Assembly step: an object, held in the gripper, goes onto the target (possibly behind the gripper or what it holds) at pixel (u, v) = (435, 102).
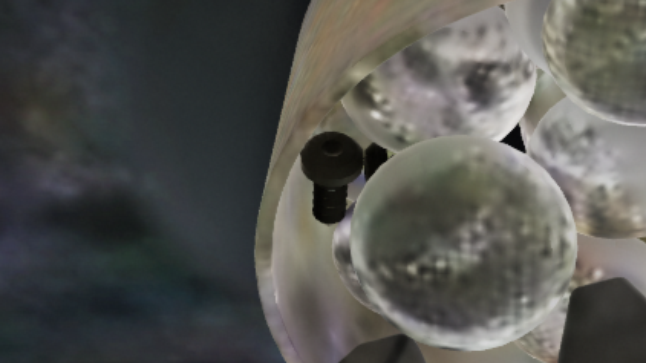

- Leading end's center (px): [463, 240]
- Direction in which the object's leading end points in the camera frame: [0.11, -0.33, 0.94]
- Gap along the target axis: 0.0153 m
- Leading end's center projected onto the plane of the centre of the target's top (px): [462, 108]
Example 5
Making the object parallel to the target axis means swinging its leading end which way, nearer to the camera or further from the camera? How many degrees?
Nearer, 21°
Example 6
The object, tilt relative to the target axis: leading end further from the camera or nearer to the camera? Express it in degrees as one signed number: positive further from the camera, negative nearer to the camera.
21
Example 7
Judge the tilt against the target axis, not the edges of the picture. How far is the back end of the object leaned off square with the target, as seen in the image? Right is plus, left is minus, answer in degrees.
-5°
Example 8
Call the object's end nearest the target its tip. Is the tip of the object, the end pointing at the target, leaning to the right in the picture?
Yes
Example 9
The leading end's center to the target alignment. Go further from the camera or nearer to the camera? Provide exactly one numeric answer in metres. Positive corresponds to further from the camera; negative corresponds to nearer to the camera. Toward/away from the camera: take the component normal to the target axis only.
-0.0006
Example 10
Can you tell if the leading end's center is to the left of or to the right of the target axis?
Right
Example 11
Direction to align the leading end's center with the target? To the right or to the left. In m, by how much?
Left, 0.0021 m
